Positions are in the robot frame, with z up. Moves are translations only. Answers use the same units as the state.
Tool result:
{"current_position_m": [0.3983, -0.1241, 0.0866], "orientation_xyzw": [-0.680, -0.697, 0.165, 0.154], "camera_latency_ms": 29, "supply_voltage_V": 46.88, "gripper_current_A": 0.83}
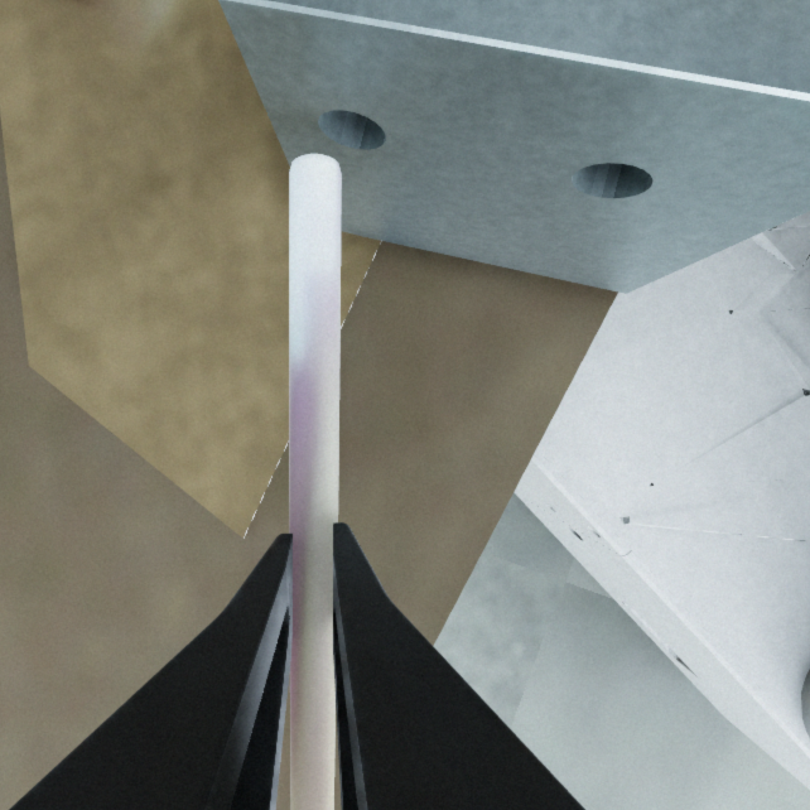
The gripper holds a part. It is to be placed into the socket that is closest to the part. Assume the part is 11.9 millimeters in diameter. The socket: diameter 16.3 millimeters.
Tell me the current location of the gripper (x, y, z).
[0.3983, -0.1241, 0.0866]
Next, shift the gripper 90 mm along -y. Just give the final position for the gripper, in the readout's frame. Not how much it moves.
[0.3983, -0.2141, 0.0866]
